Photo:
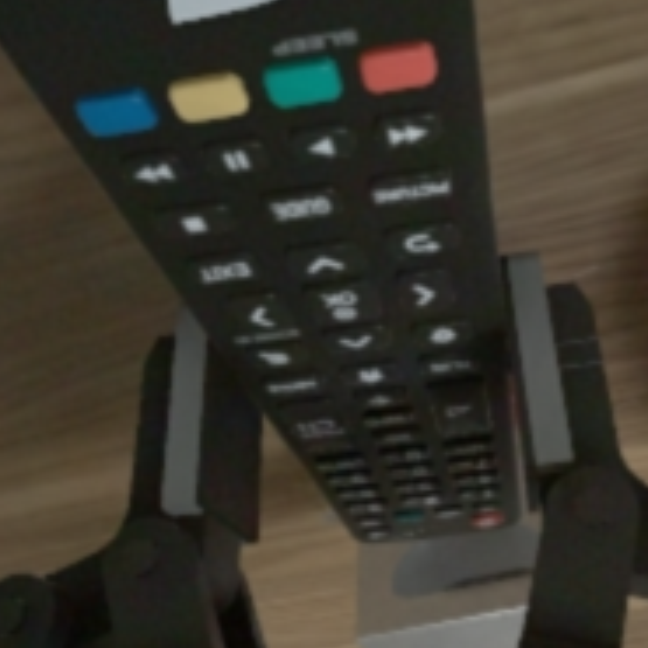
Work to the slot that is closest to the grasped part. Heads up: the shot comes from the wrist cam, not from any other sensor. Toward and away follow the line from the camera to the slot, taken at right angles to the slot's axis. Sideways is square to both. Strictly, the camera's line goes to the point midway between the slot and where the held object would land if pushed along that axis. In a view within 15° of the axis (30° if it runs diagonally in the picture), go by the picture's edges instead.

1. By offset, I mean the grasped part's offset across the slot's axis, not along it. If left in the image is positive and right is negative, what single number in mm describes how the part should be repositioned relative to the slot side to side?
-1.9 mm
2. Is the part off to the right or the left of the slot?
It's off to the left.
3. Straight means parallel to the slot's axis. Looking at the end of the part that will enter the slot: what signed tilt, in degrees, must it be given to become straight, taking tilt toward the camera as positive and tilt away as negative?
15°
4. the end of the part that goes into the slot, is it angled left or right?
left
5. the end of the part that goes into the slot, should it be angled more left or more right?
right
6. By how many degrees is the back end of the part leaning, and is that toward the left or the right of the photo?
4°, toward the right.
